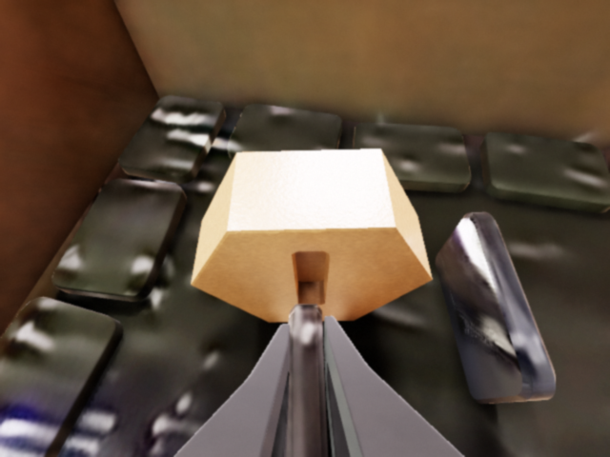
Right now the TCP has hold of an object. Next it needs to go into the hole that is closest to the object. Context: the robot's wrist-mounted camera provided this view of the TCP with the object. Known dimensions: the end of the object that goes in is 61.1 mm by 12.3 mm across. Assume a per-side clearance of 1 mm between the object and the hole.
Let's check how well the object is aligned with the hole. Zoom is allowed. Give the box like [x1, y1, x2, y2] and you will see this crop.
[110, 157, 410, 457]
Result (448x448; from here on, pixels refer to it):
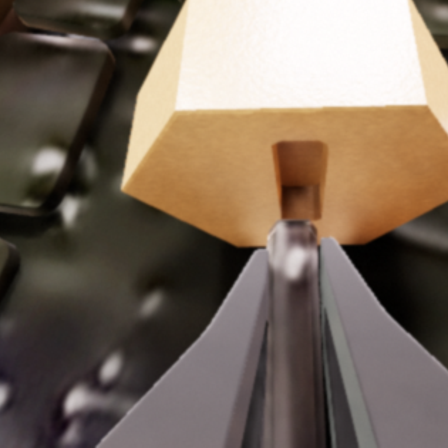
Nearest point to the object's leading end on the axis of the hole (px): (302, 230)
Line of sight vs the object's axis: 80.8°
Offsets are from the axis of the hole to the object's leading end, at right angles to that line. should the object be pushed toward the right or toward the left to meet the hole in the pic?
toward the right
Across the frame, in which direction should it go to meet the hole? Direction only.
right
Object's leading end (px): (294, 233)
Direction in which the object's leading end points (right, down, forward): [-0.02, -0.91, 0.41]
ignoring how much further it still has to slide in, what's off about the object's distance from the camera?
it's too far
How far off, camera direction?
2.8 mm too far from the camera.
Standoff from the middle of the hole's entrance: 12.4 mm
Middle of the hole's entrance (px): (301, 188)
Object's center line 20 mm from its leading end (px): (296, 309)
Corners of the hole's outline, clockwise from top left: (271, 141), (330, 140), (321, 220), (280, 221)
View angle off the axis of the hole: 69.2°
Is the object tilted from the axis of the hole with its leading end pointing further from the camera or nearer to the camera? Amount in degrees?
6.5° nearer
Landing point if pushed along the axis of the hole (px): (293, 192)
